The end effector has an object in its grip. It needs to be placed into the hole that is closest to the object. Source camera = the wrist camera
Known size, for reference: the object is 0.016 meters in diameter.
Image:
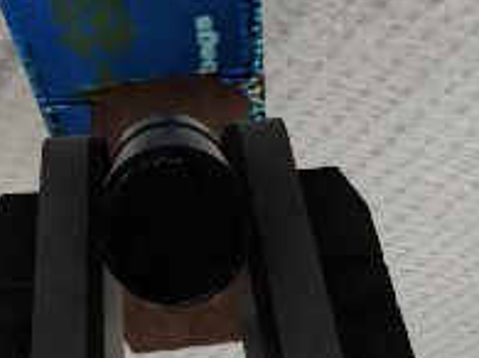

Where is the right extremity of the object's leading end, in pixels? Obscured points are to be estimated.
(226, 168)

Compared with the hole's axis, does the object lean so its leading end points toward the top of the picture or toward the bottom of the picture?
up

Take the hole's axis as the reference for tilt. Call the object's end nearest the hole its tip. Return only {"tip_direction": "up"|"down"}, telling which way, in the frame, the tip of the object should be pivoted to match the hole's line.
{"tip_direction": "down"}

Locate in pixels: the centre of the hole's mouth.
(175, 245)

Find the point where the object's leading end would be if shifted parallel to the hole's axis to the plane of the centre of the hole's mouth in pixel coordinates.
(171, 173)

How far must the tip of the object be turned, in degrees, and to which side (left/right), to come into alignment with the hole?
1.9 degrees, right

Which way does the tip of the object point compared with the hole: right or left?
Left

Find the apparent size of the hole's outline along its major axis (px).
135 px

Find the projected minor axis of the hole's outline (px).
127 px

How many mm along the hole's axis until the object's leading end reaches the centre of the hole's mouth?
Hard to tell from nearly end-on: probably 10 to 24 mm. A side view would help.

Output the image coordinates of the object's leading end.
(169, 169)

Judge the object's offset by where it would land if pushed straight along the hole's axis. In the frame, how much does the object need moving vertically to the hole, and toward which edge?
10.9 mm, toward the bottom edge

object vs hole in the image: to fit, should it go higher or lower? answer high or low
low

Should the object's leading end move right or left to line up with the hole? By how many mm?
right, 0.4 mm

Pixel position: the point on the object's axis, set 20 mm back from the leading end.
(170, 188)
